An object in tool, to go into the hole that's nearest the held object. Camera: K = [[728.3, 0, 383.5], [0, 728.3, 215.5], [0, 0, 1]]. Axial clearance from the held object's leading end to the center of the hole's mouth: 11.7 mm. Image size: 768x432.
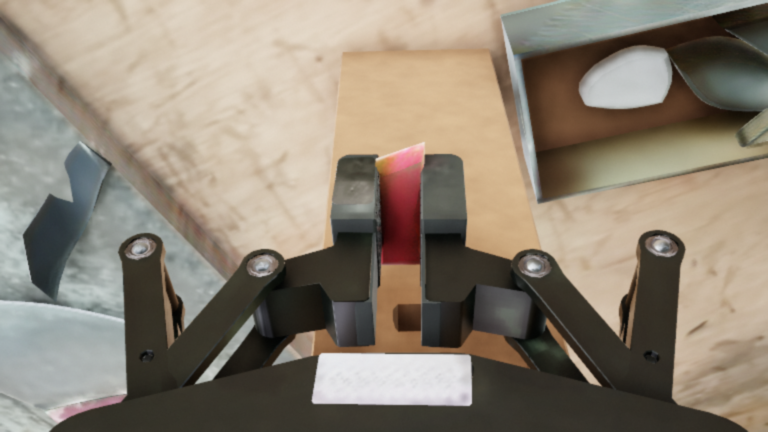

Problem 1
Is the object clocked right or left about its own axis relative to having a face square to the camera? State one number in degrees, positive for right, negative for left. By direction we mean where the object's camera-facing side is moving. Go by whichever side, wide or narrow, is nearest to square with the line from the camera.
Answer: -2

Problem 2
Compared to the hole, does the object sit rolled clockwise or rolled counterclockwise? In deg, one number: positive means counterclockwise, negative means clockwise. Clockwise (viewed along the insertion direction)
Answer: -2

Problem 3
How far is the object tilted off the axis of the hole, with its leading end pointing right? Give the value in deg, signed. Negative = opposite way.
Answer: 0

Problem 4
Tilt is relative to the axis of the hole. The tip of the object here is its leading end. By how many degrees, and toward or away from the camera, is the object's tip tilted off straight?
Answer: 2 degrees, toward the camera.

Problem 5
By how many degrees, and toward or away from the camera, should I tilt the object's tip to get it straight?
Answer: 2 degrees, away from the camera.

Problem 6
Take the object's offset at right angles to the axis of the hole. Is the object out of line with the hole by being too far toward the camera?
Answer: No

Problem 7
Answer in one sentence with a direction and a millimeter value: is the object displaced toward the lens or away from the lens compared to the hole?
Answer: It is displaced 4 mm away from the lens.
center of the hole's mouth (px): (421, 317)
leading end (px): (401, 261)
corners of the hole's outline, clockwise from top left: (392, 304), (449, 303), (451, 330), (392, 331)
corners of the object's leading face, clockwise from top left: (380, 255), (422, 255), (422, 268), (379, 268)
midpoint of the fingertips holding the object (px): (400, 187)
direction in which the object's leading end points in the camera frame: [0.03, 0.81, 0.59]
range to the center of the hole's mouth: 15.4 cm
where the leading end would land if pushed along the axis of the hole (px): (402, 302)
